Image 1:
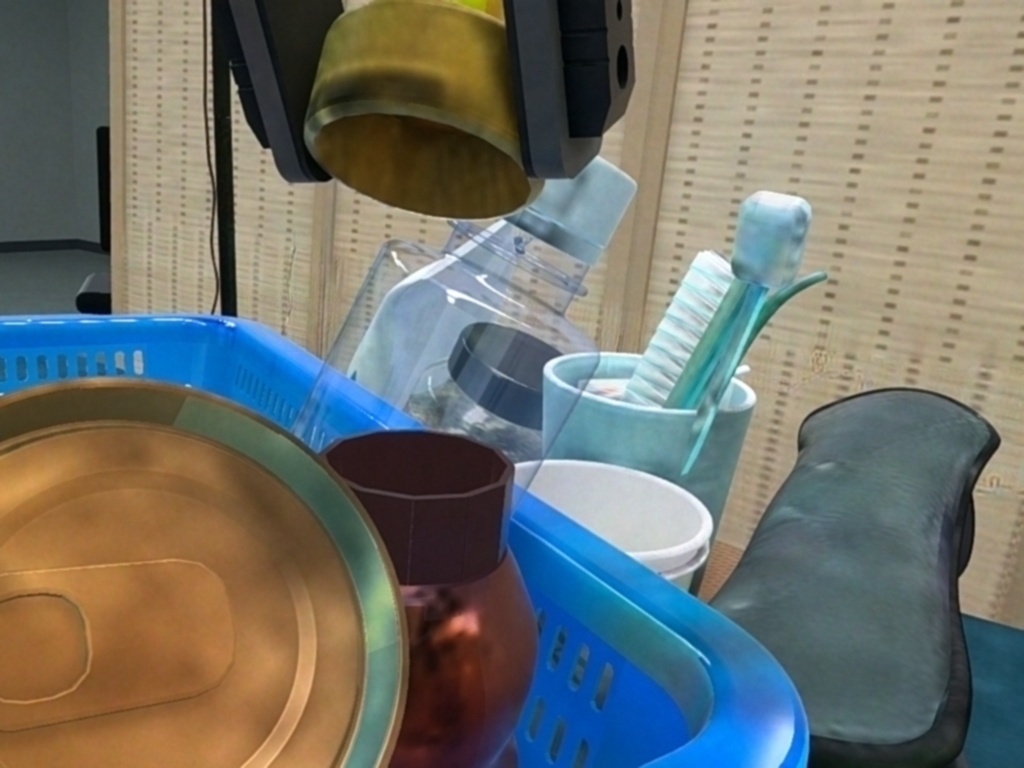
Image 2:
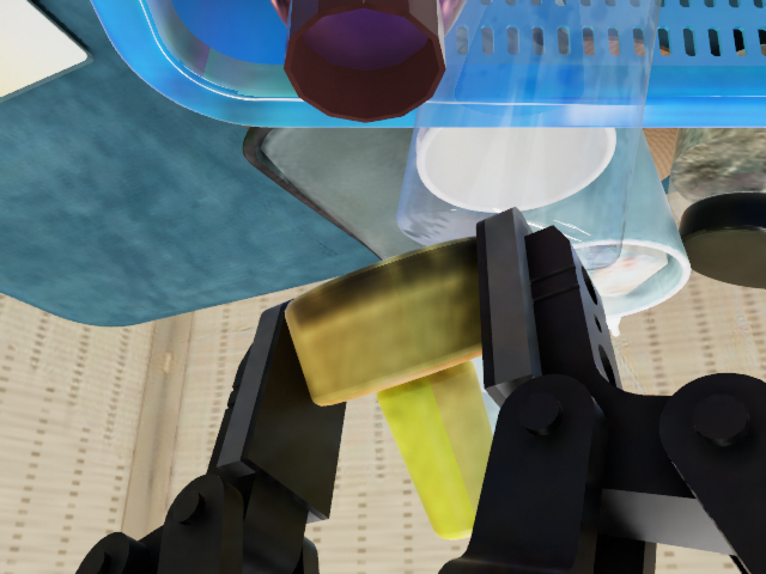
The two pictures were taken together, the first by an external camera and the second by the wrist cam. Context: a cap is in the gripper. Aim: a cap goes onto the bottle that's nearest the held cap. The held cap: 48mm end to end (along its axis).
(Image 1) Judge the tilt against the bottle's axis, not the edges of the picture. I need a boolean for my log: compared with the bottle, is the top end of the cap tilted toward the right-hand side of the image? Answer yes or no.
yes

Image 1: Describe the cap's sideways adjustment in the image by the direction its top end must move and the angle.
Left, 8°

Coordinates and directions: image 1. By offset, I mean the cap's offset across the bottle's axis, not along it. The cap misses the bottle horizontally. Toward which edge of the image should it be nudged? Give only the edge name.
right

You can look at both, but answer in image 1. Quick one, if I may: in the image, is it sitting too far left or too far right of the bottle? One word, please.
left

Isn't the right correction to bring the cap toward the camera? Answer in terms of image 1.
Yes

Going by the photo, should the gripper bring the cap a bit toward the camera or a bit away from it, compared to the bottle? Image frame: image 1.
A bit toward the camera, 4.0 mm.

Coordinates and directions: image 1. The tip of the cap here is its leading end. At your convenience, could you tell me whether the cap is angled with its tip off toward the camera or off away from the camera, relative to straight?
Toward

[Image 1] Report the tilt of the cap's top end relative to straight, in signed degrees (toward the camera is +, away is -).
-26°

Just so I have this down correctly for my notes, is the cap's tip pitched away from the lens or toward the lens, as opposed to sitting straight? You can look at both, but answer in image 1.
Toward
